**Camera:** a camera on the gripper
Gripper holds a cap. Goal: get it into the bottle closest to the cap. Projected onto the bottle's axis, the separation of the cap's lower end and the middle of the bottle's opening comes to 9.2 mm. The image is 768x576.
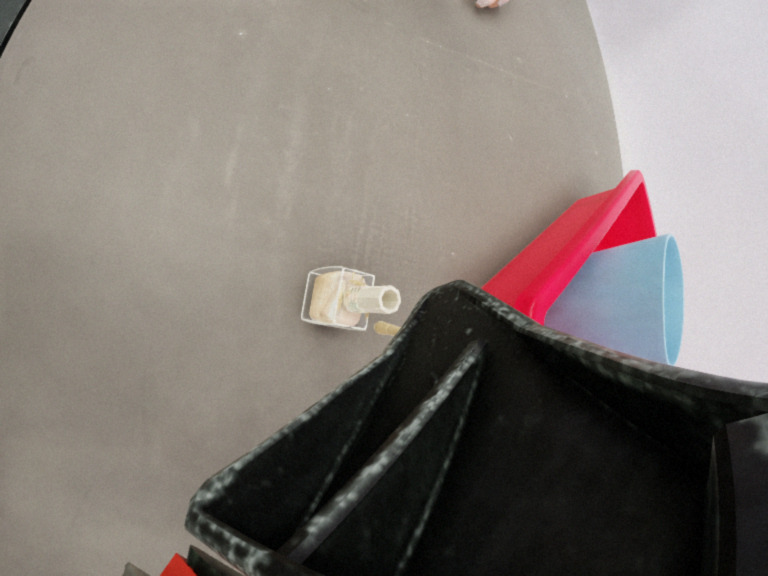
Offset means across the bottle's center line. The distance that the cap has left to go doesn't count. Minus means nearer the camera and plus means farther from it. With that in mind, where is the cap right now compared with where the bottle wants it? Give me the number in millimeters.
-12 mm

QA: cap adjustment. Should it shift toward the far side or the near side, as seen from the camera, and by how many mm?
Far side, 12 mm

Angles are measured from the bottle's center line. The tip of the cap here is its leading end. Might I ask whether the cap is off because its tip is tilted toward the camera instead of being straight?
No

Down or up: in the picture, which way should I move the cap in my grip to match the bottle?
up

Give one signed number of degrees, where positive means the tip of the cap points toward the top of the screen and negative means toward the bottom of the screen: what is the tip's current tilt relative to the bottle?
3

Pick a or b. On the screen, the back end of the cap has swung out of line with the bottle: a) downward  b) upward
a

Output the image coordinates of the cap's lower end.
(375, 326)

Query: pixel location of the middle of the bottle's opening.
(390, 299)

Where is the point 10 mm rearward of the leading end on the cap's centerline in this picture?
(390, 329)

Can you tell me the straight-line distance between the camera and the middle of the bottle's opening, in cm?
14.8 cm

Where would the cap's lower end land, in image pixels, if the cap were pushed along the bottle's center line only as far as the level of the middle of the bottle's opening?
(362, 324)

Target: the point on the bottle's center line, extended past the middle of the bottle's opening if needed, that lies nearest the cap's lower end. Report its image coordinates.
(404, 299)
